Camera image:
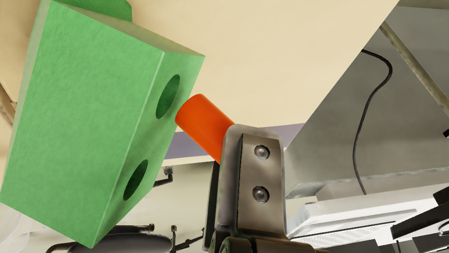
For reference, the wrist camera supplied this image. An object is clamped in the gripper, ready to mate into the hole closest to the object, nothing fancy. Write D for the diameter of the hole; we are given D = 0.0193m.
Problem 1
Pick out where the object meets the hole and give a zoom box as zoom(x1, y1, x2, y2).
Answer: zoom(130, 30, 250, 150)
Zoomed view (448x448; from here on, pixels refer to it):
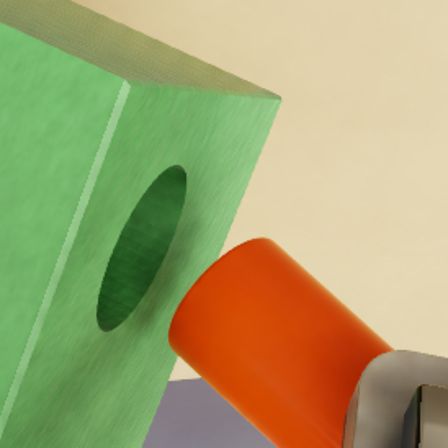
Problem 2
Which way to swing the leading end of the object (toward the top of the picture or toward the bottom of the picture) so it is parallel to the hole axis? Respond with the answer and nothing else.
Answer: down
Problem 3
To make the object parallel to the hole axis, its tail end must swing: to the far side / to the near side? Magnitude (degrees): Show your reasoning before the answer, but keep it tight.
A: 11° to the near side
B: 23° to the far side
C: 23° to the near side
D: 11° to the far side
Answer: If it were straight, the object would be seen about 79° from end-on
It's seen about 68° from end-on
Its tail end leans 79 - 68 = 11° to the near side, so its leading end points to the far side
Final answer: D
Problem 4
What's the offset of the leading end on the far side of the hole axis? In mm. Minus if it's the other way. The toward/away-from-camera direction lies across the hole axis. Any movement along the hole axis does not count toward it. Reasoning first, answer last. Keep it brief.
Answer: Leading end at (221, 293), hole at (143, 248)
Gap along the axis ≈ 8.0 mm
Pushed straight in, it lands at (157, 263)
Its miss has a component of 18.6 px to the far side
Scale that way ≈ 2.43 px/mm
Offset = 18.6 / 2.43 = 7.7 mm
Final answer: 7.7
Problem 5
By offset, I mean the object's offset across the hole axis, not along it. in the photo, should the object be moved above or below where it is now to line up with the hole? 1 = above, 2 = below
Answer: 1
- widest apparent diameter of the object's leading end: 149 px
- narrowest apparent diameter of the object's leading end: 56 px
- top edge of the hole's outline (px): (182, 165)
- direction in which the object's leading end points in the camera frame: [-0.72, -0.65, 0.26]
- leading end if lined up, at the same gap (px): (211, 280)
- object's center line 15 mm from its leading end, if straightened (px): (342, 350)
